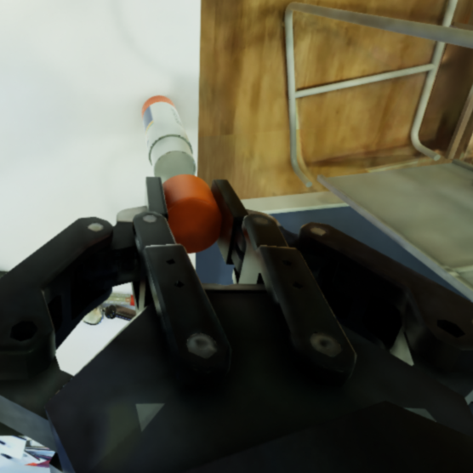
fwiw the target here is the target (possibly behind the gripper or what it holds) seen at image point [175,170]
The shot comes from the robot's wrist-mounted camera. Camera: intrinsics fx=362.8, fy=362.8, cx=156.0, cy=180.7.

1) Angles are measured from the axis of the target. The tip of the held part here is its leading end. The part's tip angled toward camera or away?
away
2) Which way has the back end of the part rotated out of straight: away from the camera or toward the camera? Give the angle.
Toward the camera, 7°
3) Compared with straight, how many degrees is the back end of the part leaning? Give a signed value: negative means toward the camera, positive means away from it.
-7°
